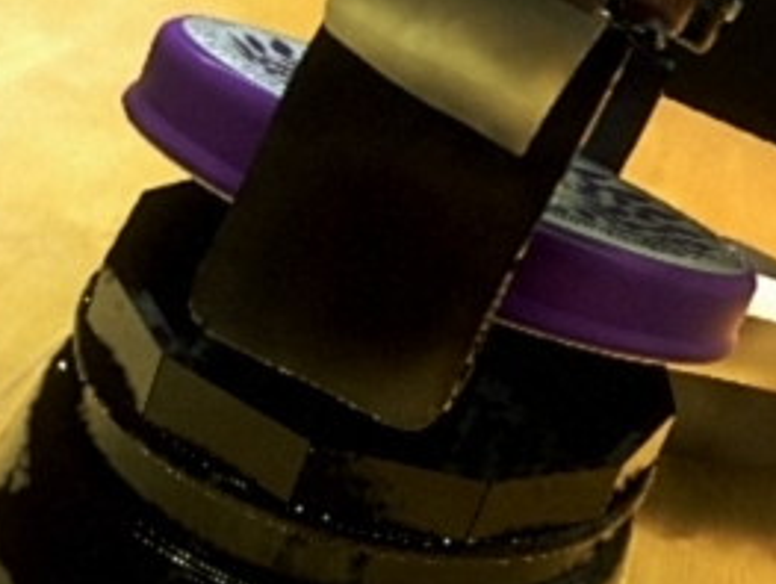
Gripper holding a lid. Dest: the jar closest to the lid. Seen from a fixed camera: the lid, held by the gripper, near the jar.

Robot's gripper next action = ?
Tilt the lid's upper end 3 degrees to the left and 13 degrees nearer to the camera, pivoting on its leading end. Shift the lid 0.0028 m nearer to the camera. Then push it straight on.

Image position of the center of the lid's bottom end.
(451, 224)

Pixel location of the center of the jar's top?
(419, 303)

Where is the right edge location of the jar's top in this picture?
(677, 392)

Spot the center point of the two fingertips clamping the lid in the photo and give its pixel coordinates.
(393, 353)

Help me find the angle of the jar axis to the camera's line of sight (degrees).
62

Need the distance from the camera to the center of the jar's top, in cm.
14.6 cm

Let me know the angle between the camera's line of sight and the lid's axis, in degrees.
79

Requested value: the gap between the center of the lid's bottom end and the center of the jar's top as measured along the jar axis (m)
0.0087

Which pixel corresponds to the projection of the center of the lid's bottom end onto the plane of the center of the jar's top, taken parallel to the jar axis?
(424, 292)
